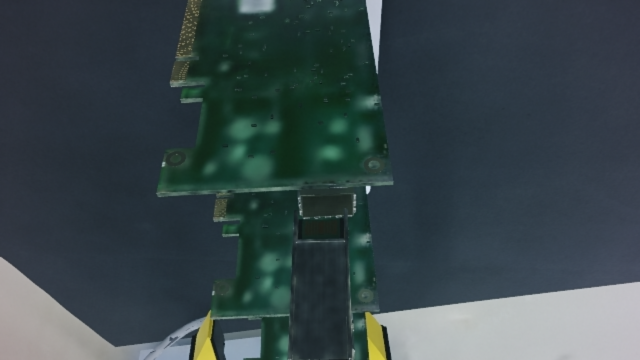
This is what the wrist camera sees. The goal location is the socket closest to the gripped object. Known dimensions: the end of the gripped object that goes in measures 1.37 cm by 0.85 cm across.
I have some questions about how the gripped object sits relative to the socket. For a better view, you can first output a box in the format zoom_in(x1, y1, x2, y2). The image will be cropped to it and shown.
zoom_in(180, 100, 440, 360)
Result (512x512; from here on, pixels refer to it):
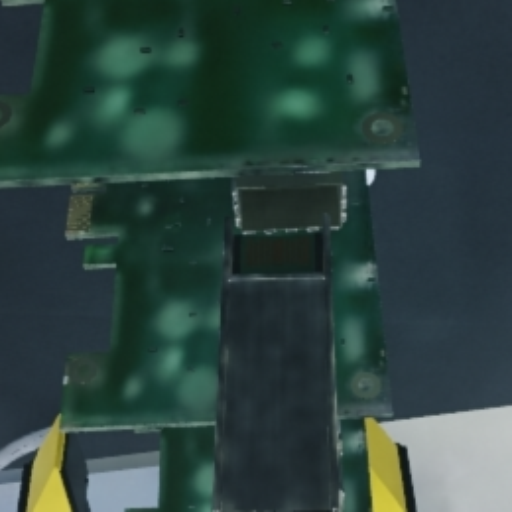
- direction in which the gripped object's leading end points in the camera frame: [0.00, -0.76, 0.65]
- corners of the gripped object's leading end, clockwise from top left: [223, 211], [330, 208], [331, 247], [228, 249]
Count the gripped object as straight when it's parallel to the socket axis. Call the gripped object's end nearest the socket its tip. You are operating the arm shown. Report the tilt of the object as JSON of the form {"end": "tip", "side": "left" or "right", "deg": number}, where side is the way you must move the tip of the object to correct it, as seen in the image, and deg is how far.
{"end": "tip", "side": "left", "deg": 2}
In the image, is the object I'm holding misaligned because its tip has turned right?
Yes
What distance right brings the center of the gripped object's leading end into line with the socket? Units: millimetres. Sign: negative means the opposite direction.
1.7
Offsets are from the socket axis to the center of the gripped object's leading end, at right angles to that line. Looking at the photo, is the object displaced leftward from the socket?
Yes
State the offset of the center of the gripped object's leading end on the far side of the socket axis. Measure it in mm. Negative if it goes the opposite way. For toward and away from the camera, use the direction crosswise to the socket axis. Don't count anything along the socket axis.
-4.5
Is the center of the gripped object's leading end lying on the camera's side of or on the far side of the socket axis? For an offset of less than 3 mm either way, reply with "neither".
camera's side
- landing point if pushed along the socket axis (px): [276, 188]
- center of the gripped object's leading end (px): [278, 229]
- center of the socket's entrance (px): [290, 208]
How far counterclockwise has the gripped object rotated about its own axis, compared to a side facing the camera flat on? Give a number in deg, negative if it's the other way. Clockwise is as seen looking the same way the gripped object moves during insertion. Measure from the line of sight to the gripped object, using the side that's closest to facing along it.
3
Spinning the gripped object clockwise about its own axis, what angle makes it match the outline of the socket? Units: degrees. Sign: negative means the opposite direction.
0
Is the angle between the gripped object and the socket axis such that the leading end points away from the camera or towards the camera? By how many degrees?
away, 1°
